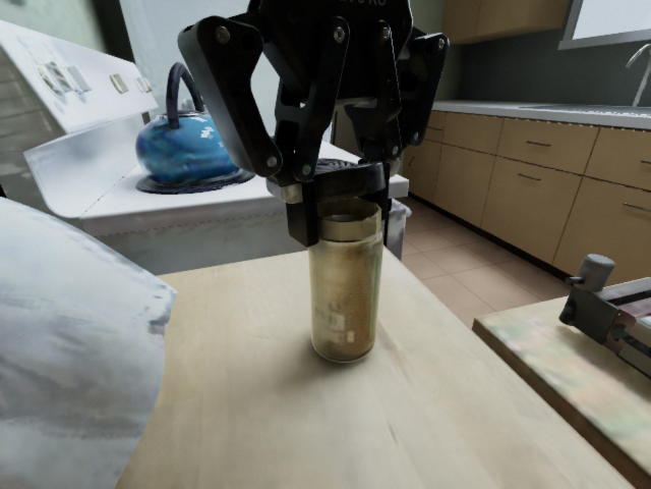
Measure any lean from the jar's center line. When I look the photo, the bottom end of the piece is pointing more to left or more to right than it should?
right
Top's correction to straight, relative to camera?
11.1° toward the camera.
